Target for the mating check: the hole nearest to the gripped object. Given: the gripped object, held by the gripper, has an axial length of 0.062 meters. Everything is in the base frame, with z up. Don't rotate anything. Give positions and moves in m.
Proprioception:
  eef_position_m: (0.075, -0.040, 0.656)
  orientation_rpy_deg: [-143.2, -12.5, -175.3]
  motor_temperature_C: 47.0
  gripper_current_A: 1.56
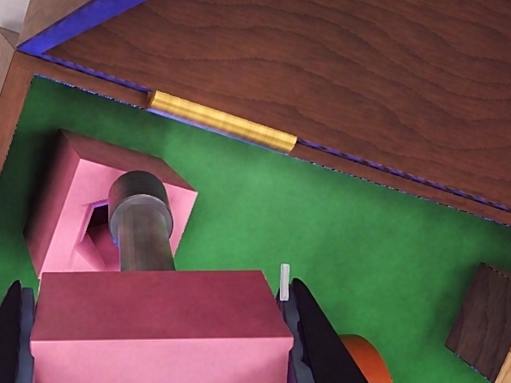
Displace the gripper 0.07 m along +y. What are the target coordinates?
(0.075, 0.030, 0.656)
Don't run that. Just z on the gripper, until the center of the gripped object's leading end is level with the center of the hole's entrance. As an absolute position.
(0.075, -0.040, 0.651)
